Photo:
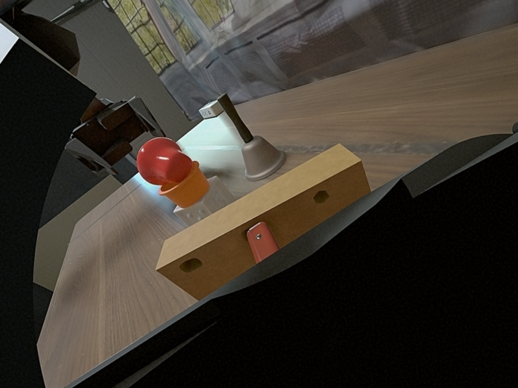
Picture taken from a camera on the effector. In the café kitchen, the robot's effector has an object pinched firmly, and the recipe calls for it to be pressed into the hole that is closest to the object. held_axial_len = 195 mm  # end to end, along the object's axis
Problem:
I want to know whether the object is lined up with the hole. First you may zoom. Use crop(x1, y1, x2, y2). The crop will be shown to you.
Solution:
crop(210, 180, 310, 280)
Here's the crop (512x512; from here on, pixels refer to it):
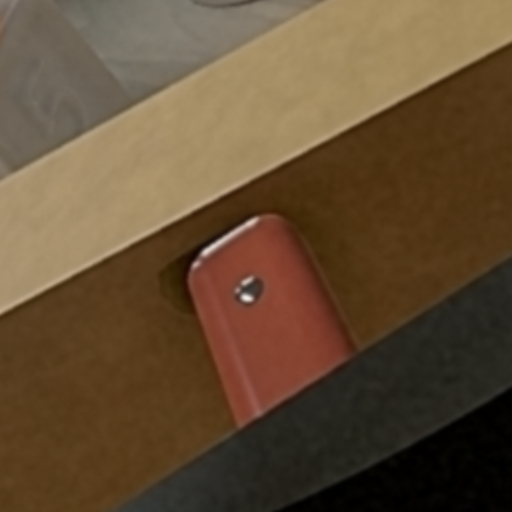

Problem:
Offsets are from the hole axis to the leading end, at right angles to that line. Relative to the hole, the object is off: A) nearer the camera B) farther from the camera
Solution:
A

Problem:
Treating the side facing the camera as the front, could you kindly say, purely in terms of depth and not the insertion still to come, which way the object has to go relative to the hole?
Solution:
Toward the back

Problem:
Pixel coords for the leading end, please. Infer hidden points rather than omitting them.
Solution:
(241, 247)

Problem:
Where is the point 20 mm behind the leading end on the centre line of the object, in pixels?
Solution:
(283, 347)

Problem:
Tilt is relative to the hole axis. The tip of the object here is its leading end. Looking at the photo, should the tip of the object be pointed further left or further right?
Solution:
It should be pointed further right.

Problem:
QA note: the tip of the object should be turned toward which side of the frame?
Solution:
Right

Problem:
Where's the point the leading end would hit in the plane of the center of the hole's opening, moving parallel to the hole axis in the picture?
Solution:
(237, 230)

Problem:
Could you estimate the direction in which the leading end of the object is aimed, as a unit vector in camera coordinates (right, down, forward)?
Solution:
[-0.28, -0.50, 0.82]

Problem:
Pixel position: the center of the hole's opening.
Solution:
(217, 272)
